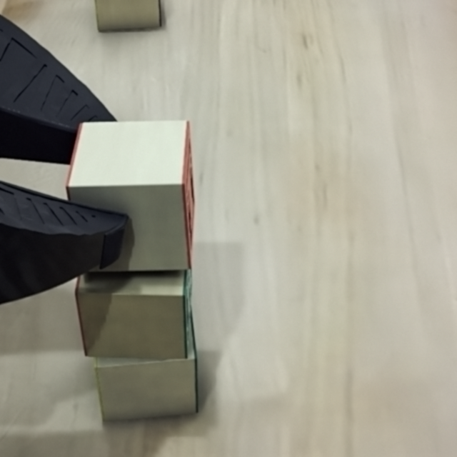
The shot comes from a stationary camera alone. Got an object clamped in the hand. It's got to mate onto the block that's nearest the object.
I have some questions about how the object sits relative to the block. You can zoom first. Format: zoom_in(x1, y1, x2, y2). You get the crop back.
zoom_in(10, 120, 240, 350)
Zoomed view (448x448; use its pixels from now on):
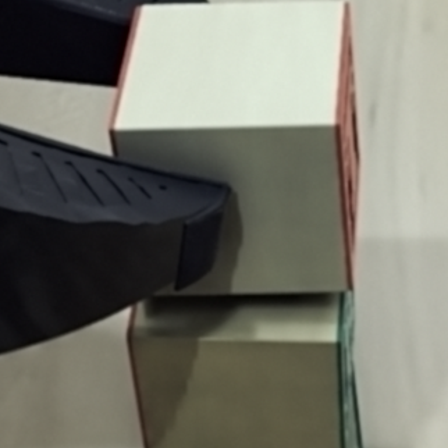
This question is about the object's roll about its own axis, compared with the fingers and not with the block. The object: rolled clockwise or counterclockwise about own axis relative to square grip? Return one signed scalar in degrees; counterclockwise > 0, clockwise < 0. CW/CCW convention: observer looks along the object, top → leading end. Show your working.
Across its leading end, its midline runs from (150, 229) to (357, 225)
Square in the fingers, that would run from (149, 234) to (357, 220)
So it's rolled about 4° clockwise
Answer: -4
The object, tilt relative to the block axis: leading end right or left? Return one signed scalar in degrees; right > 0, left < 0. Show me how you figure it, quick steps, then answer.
Leading end at (253, 227)
20 mm back along its center line: (240, 115)
If it were straight, that would be at (245, 125)
The difference has a component of 4.3 px left
At about 7.33 px/mm, that's 4.3 / 7.33 = 0.6 mm
Its top leans asin(0.6 / 20) = 2° that way, so its leading end points right
Answer: 2
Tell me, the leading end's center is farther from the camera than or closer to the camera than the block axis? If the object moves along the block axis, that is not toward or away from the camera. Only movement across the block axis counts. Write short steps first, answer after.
Leading end at (253, 227), block at (243, 261)
Gap along the axis ≈ 3.1 mm
Pushed straight on, it lands at (254, 241)
Its miss has a component of 18.9 px farther from the camera
Scale that way ≈ 5.03 px/mm
Offset = 18.9 / 5.03 = 3.8 mm
Answer: farther
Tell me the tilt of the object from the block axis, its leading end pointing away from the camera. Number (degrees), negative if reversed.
-7
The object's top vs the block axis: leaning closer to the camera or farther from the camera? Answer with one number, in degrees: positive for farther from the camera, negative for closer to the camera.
7
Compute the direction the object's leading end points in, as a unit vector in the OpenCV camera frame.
[0.03, 0.77, 0.63]
